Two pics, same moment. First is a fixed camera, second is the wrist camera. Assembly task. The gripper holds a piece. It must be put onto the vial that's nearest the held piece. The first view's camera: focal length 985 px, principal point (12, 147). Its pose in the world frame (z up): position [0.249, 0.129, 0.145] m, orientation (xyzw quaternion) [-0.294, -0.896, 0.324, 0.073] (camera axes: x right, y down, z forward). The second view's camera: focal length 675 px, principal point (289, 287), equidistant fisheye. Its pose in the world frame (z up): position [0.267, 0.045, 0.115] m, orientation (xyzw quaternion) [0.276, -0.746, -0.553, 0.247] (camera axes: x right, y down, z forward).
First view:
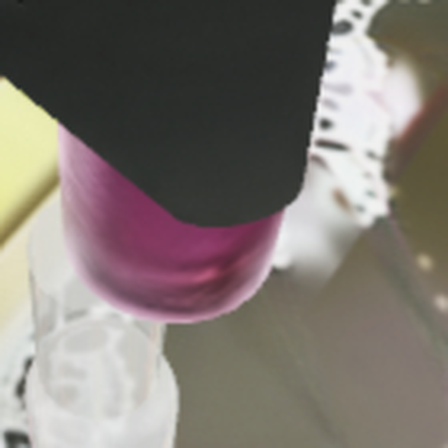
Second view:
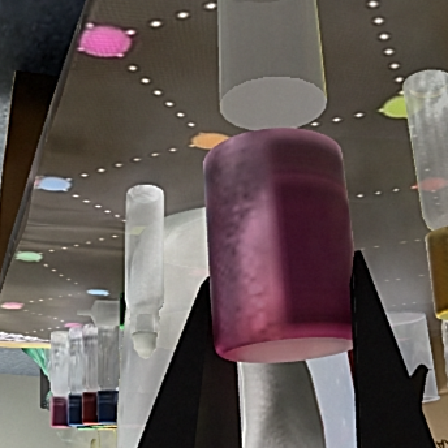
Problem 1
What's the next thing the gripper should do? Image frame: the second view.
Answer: Move the piece 5 mm nearer to the camera. Then guide it straight on.

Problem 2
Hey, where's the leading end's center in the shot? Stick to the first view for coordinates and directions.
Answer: (167, 231)

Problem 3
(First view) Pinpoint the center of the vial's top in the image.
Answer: (99, 248)

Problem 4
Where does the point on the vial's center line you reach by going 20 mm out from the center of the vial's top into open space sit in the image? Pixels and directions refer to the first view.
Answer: (102, 90)

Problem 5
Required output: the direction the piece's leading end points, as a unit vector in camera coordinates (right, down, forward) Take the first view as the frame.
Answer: [0.06, 0.65, 0.76]

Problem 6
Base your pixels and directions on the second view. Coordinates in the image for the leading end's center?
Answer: (272, 160)

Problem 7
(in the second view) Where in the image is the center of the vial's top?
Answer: (273, 105)

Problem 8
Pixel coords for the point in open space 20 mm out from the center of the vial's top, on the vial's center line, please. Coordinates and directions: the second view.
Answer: (283, 268)

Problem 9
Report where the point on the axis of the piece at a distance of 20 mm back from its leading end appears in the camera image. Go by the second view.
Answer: (287, 320)

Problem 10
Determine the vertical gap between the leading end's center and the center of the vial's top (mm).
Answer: 4 mm

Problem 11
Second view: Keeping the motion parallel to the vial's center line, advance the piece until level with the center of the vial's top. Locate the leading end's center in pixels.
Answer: (270, 128)

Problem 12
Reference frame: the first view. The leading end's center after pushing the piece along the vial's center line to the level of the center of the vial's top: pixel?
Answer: (164, 261)
